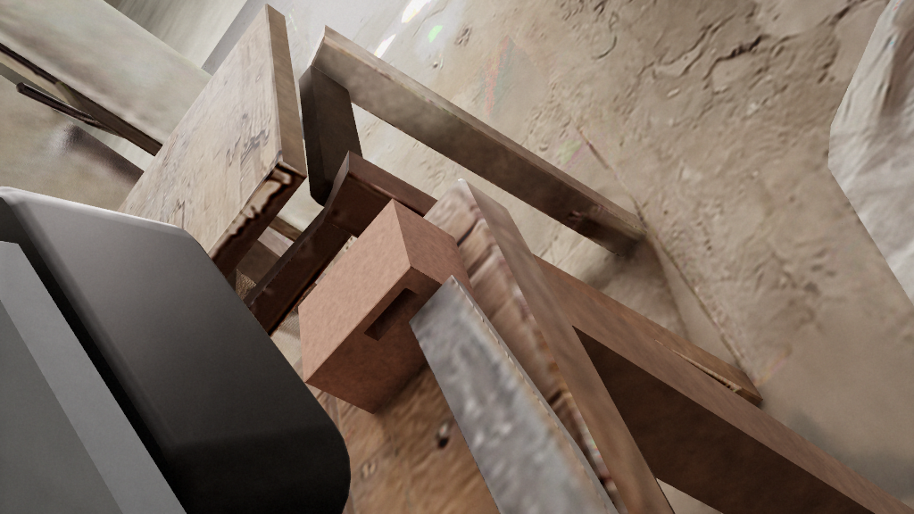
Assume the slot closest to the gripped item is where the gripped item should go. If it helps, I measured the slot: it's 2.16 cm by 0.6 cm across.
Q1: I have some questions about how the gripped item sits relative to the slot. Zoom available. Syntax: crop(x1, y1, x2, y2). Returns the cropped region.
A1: crop(260, 180, 570, 490)
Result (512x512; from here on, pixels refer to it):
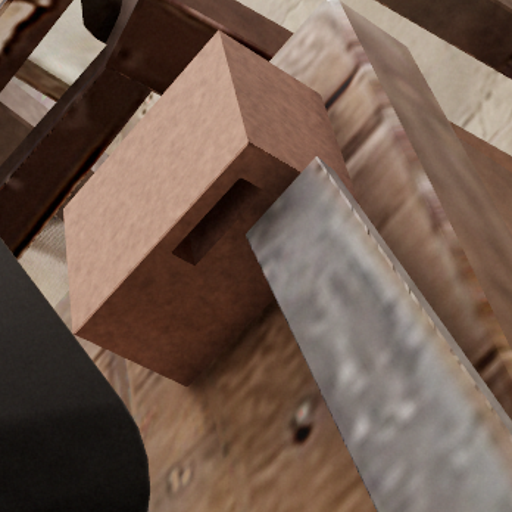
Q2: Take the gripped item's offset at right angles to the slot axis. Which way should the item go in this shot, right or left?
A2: It should go left.
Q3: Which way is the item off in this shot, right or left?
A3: It's off to the right.
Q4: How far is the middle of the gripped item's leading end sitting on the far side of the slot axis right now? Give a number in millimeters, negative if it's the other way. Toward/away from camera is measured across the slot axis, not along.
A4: -3.2
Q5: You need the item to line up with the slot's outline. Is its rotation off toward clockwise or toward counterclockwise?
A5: It's off toward clockwise.
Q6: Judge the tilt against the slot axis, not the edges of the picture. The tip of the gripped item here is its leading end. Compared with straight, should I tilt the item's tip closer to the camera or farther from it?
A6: Closer to the camera.
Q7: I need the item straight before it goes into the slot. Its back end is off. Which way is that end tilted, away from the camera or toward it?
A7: Toward the camera.
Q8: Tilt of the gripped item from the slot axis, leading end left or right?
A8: Left
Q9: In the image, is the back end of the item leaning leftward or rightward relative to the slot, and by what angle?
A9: Rightward, 7°
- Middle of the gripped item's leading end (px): (289, 199)
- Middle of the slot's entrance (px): (217, 222)
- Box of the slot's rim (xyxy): [170, 176, 264, 265]
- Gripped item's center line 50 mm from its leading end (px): (375, 348)
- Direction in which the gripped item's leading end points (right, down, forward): [-0.29, -0.43, 0.85]
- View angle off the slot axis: 39°
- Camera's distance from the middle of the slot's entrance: 27.4 cm
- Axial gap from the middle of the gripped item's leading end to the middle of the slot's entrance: 2.6 mm
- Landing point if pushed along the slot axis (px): (287, 190)
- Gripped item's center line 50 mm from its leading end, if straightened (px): (343, 386)
